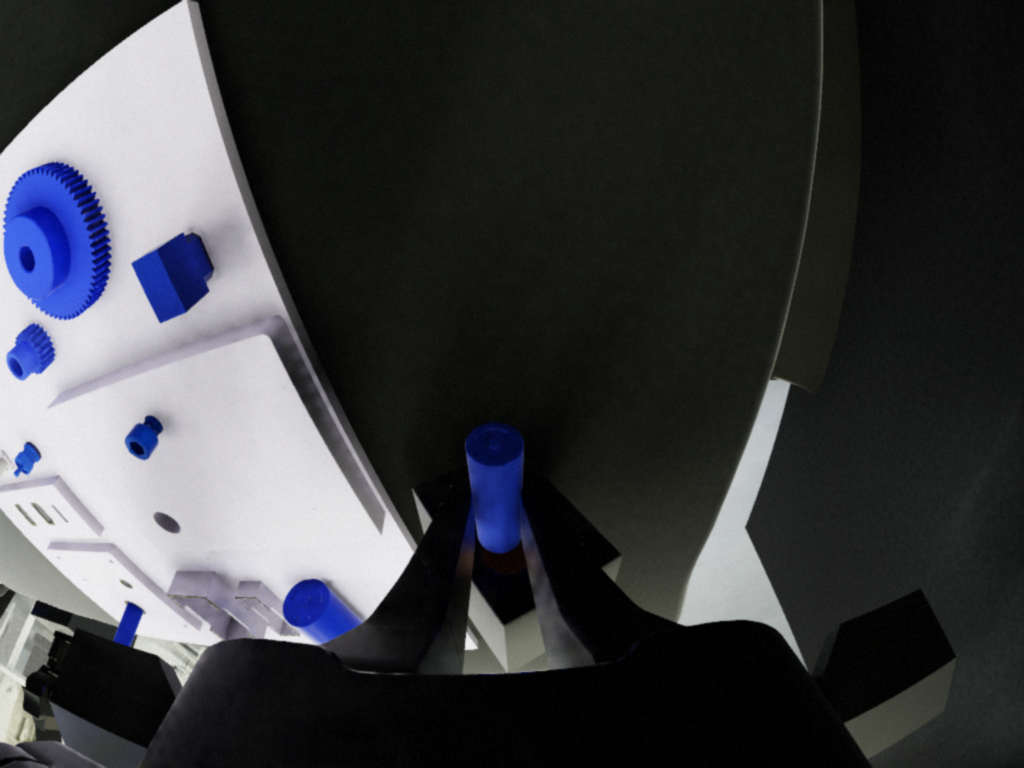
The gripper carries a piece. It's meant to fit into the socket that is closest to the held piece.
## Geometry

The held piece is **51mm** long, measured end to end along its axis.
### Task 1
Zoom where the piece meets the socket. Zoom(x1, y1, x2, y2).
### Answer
zoom(360, 390, 610, 640)
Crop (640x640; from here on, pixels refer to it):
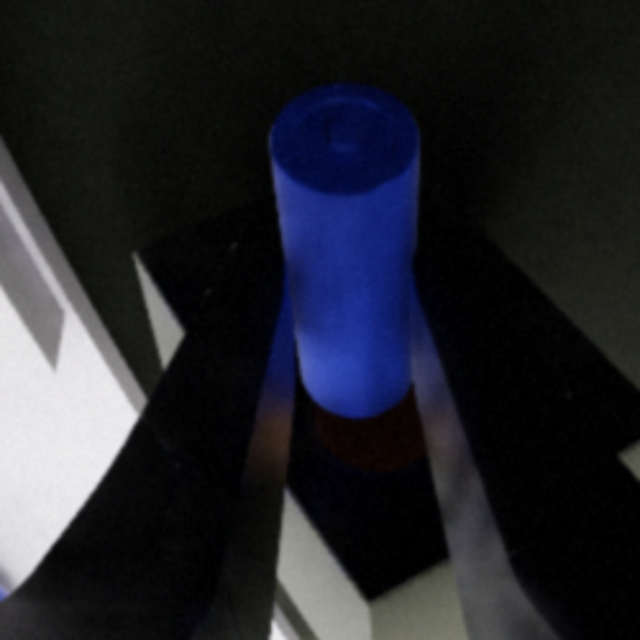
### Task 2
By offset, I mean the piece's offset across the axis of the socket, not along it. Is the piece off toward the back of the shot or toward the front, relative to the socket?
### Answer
Toward the back
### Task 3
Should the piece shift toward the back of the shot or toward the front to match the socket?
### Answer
Toward the front
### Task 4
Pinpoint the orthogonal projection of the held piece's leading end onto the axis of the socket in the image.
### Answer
(380, 409)
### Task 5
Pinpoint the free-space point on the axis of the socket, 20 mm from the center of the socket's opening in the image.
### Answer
(376, 323)
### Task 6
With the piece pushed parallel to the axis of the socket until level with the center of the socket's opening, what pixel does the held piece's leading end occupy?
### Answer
(357, 382)
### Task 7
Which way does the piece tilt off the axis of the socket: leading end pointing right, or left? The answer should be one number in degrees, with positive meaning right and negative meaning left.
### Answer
-1
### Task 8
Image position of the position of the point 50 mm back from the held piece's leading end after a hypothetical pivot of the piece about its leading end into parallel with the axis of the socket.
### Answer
(338, 83)
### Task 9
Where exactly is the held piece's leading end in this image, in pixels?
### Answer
(357, 374)
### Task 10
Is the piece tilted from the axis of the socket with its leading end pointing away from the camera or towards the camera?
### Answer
away
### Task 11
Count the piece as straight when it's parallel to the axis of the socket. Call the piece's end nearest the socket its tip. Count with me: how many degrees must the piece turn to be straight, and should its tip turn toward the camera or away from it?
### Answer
9 degrees, toward the camera.
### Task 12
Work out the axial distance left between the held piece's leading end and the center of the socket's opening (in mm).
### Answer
2 mm
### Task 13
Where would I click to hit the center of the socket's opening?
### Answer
(380, 417)
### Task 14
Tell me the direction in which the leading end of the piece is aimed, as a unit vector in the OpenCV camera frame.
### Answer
[0.00, 0.72, 0.69]
